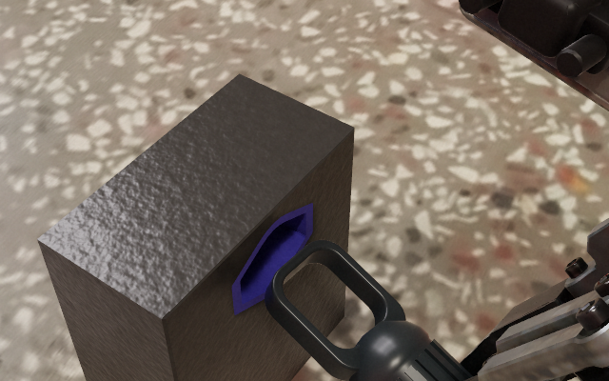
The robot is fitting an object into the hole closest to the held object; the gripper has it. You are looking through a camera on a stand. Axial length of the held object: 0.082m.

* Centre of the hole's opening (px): (274, 257)
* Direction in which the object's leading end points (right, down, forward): [-0.71, -0.68, 0.19]
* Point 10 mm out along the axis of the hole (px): (302, 273)
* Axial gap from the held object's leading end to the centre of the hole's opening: 5 mm
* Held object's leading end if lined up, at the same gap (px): (287, 265)
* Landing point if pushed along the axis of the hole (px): (275, 256)

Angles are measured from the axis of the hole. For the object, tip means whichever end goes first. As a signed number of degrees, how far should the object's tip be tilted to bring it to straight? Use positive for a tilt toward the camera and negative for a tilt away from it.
-14°

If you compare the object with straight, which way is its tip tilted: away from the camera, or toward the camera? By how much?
Toward the camera, 14 degrees

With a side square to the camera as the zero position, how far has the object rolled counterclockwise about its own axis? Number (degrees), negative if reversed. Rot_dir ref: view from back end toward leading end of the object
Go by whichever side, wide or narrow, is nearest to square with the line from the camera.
-30

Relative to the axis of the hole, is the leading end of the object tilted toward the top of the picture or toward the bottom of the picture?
Up
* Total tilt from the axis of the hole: 20 degrees
